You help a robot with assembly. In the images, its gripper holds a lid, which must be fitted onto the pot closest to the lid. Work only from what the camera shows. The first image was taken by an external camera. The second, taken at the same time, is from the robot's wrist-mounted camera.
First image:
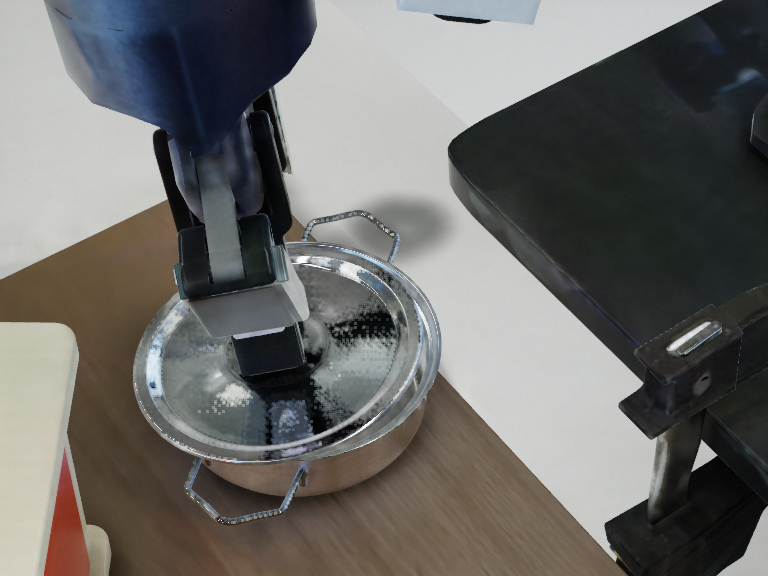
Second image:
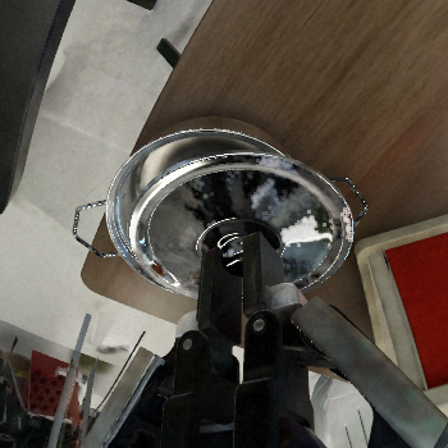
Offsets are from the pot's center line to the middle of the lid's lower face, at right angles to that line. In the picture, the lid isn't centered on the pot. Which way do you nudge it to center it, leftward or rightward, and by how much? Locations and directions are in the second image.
Leftward, 13.5 mm

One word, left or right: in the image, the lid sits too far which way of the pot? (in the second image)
right

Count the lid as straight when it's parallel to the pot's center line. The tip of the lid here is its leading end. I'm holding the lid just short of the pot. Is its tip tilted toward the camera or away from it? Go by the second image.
Toward the camera.

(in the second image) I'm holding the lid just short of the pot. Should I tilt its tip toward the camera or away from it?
Away from the camera.

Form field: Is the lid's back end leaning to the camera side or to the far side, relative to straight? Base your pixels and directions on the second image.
The back end leans 8° to the far side.

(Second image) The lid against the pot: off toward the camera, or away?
toward the camera

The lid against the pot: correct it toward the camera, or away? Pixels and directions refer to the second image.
away

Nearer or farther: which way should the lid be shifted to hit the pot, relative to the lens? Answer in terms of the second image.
Farther
